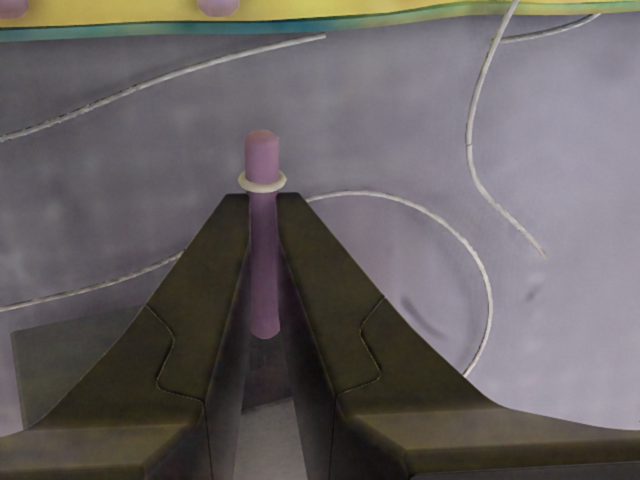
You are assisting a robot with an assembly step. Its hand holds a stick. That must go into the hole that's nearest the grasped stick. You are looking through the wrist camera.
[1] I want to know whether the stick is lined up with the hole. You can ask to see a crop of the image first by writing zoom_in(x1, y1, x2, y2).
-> zoom_in(160, 200, 410, 450)
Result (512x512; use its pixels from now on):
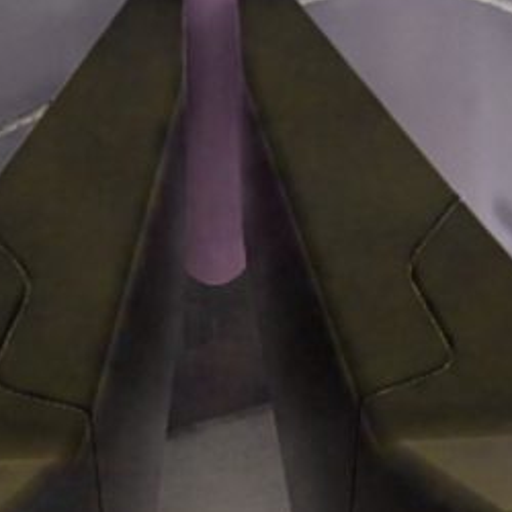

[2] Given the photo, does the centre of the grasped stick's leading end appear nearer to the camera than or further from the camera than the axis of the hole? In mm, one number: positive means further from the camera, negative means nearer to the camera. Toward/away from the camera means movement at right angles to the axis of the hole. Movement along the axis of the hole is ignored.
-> 2.2

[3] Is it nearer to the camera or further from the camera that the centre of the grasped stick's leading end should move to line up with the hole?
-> Nearer

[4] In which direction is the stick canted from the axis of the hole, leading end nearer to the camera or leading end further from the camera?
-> Further

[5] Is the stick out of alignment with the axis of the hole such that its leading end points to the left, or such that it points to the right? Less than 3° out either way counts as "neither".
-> neither

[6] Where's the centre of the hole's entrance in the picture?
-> (171, 326)

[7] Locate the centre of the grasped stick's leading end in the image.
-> (215, 270)

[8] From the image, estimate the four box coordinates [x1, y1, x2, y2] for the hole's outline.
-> [125, 301, 217, 353]

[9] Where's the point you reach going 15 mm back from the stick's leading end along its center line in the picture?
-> (212, 134)

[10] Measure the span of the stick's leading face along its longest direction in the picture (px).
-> 60

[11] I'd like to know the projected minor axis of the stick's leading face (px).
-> 37

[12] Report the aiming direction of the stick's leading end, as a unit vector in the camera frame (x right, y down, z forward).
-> [-0.02, 0.86, 0.51]

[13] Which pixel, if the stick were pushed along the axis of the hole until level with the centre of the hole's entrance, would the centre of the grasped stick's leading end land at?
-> (216, 311)

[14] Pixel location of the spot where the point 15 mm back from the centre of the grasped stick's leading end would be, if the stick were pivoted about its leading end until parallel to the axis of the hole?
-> (210, 124)
